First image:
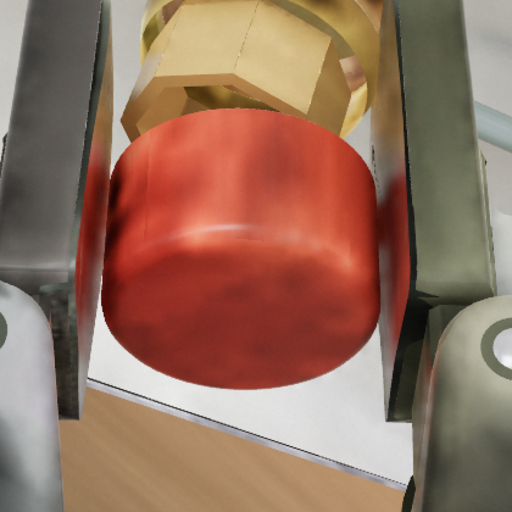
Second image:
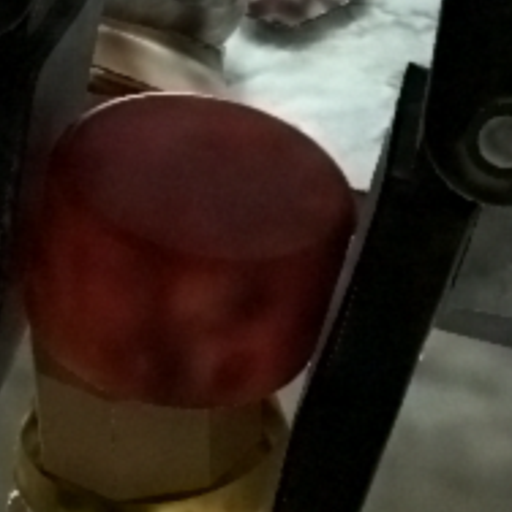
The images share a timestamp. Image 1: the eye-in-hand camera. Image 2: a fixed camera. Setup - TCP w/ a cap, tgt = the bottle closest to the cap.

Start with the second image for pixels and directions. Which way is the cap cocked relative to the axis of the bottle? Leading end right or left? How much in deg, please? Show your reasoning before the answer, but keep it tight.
Leading end at [173, 308]
10 mm back along its center line: [197, 212]
If it were straight, that would be at [170, 204]
The difference has a component of 26.3 px right
At about 12.85 px/mm, that's 26.3 / 12.85 = 2.0 mm
Its tail end leans asin(2.0 / 10) = 12° that way, so its leading end points left
Answer: Left, 12°

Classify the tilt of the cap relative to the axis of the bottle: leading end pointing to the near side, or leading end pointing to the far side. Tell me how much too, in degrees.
Far side, 5°

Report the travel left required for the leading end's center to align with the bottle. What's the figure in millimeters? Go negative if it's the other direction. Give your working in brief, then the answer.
Leading end at [173, 308], bottle at [146, 332]
Gap along the axis ≈ 3.8 mm
Pushed straight on, it lands at [175, 345]
Its miss has a component of 28.5 px right
Scale that way ≈ 12.23 px/mm
Offset = 28.5 / 12.23 = 2.3 mm
Answer: 2.3

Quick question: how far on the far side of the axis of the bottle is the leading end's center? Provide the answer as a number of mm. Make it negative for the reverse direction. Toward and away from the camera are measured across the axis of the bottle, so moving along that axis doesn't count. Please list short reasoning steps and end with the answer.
The second image: leading end at [173, 308], bottle at [146, 332]
The first image: leading end at [243, 194], bottle at [225, 146]
Let g be the gap along the axis, d the offset away from the second image's camera, and s the offset to the right in the second image
s ≈ 2.3 mm
In the second image it looks 1.8 mm out along the axis: 0.82 g + 0.57 d - 0.01 s = 1.8
In the first image it looks 3.6 mm out along the axis: 0.76 g - 0.59 d - 0.27 s = 3.6
Solving: g = 3.8 mm, d = -2.3 mm
Answer: -2.3
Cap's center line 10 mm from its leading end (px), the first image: [240, 284]
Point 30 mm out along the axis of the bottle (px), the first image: [130, 413]
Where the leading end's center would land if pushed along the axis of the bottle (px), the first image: [254, 164]

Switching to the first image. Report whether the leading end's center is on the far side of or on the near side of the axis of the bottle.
Far side

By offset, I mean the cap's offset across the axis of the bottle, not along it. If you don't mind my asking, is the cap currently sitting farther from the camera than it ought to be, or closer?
farther
